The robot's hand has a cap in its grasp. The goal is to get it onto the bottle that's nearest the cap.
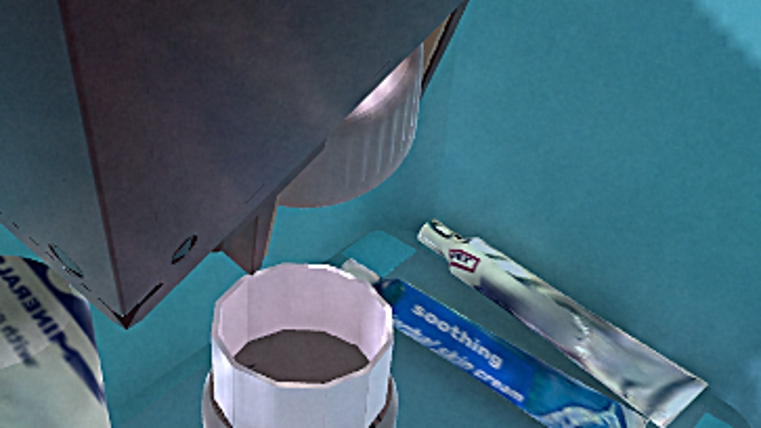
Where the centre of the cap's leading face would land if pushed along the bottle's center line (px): [301, 257]
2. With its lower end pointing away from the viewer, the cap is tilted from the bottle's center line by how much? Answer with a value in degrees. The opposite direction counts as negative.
22
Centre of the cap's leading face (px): [306, 113]
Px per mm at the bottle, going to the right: 4.5
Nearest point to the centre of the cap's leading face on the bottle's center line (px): [308, 175]
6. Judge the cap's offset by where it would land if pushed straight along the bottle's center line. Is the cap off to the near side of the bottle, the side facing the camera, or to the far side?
far
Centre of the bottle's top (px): [303, 322]
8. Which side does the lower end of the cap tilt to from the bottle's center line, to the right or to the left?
Right
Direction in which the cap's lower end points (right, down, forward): [-0.02, 0.42, 0.91]
